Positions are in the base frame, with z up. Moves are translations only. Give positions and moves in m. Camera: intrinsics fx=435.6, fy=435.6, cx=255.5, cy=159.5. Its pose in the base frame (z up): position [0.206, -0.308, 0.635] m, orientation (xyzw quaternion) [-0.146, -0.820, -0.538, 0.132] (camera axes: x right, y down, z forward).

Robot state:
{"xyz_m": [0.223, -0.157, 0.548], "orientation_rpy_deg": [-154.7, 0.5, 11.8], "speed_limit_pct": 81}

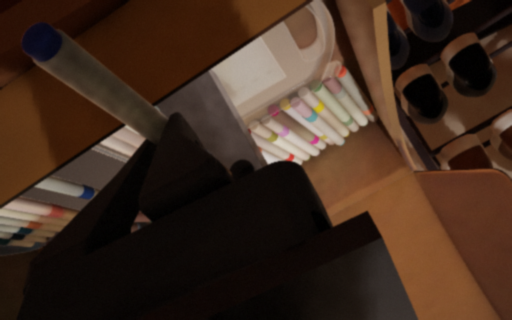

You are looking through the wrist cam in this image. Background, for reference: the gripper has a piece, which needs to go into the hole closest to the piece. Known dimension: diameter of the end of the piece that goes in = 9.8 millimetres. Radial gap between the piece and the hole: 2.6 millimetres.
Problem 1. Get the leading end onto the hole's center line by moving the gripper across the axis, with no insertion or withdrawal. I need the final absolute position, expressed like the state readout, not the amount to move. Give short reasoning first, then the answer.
Now at [0.223, -0.157, 0.548]
Move by [-0.004, -0.001, -0.006]
x: 0.223 - 0.004 = 0.219
y: -0.157 - 0.001 = -0.158
z: 0.548 - 0.006 = 0.542
=> [0.219, -0.158, 0.542]
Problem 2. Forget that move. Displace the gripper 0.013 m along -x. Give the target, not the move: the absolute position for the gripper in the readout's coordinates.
[0.210, -0.157, 0.548]
